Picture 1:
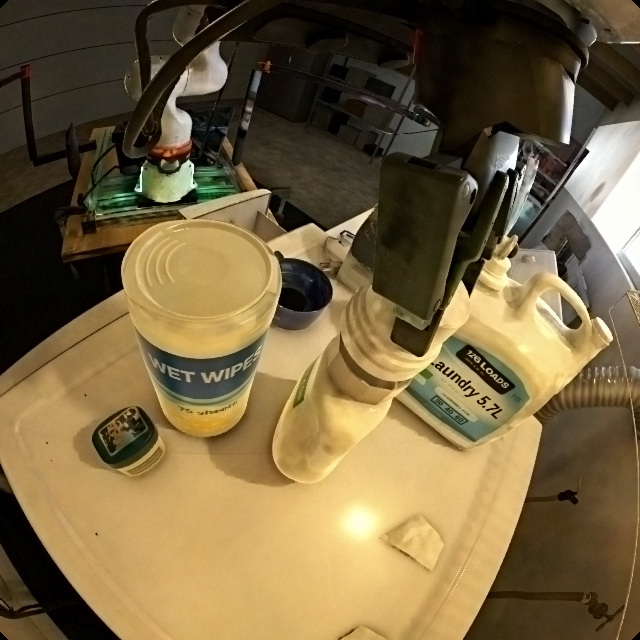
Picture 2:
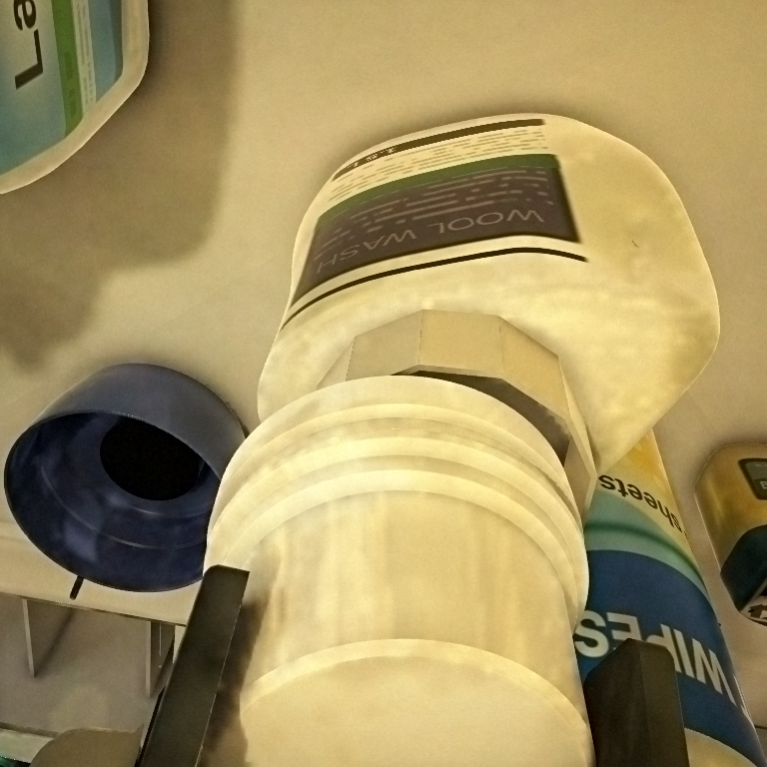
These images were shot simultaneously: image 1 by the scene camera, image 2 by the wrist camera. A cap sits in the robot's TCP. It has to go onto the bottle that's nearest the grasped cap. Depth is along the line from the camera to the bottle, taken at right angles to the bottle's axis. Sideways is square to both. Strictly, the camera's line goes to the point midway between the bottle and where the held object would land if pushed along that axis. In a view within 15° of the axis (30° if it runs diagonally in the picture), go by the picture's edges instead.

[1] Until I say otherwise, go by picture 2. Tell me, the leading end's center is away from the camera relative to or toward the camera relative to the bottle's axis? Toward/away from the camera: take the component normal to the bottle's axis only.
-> Away
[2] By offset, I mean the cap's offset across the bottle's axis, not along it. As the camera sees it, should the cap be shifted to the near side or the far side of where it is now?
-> the near side
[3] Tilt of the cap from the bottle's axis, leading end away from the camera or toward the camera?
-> Away
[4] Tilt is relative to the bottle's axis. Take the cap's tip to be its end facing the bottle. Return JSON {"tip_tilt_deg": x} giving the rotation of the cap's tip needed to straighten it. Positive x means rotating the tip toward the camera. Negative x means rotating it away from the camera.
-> {"tip_tilt_deg": 3}
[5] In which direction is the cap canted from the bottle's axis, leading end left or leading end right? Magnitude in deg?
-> Left, 4°
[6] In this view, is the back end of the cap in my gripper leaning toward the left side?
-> No
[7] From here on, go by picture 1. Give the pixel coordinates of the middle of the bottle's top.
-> (380, 351)
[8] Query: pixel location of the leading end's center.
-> (386, 335)
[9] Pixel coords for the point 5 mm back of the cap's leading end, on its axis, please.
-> (389, 332)
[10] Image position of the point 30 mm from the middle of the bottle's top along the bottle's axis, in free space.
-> (400, 327)
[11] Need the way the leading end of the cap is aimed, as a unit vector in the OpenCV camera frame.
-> [-0.30, 0.52, 0.80]
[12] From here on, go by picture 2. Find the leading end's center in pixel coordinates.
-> (393, 521)
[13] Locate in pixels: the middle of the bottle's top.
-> (444, 493)
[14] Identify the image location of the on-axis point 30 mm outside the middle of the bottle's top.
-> (440, 595)
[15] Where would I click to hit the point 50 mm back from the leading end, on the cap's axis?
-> (396, 717)
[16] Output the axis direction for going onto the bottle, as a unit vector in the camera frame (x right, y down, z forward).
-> [0.08, -0.52, 0.85]
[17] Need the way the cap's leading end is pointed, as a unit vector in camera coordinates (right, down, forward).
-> [0.00, -0.48, 0.88]
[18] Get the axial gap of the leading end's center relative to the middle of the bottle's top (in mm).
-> 6.7 mm
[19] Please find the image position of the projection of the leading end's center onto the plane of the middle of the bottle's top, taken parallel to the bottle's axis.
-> (396, 500)
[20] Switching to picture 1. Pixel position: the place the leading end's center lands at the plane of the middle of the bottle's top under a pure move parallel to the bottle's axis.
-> (382, 340)
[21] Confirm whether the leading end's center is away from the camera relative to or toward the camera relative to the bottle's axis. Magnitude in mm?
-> Away, 10.0 mm
